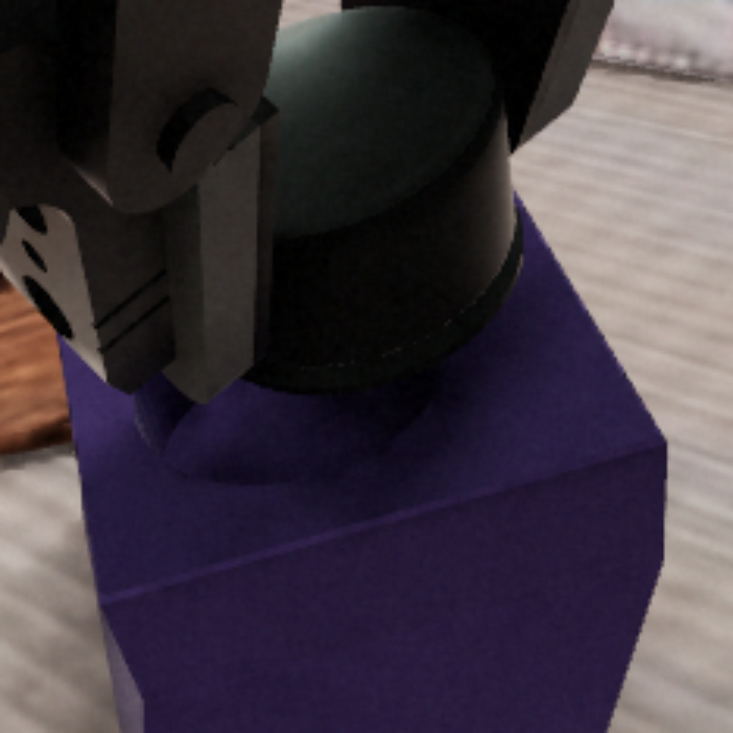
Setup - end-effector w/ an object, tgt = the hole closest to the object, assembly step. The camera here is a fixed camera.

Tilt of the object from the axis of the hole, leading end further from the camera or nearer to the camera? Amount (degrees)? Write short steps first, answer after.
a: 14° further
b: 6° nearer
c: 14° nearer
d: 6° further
If it were straight, the object would be seen about 53° from end-on
It's seen about 47° from end-on
Its tail end leans 53 - 47 = 6° nearer to the camera, so its leading end points further from the camera
Answer: d

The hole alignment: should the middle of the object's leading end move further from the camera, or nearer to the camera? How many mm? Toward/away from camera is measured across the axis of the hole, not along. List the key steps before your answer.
Leading end at (351, 271), hole at (284, 370)
Gap along the axis ≈ 8.4 mm
Pushed straight in, it lands at (364, 339)
Its miss has a component of 10.4 px further from the camera
Scale that way ≈ 6.71 px/mm
Offset = 10.4 / 6.71 = 1.5 mm
Answer: 1.5 mm nearer

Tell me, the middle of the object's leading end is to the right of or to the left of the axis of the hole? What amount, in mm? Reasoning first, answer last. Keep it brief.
Leading end at (351, 271), hole at (284, 370)
Gap along the axis ≈ 8.4 mm
Pushed straight in, it lands at (364, 339)
Its miss has a component of 84.1 px to the right
Scale that way ≈ 10.69 px/mm
Offset = 84.1 / 10.69 = 7.9 mm
Answer: 7.9 mm right
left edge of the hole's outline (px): (133, 409)
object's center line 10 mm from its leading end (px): (332, 187)
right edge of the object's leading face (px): (520, 220)
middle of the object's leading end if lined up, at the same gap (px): (268, 304)
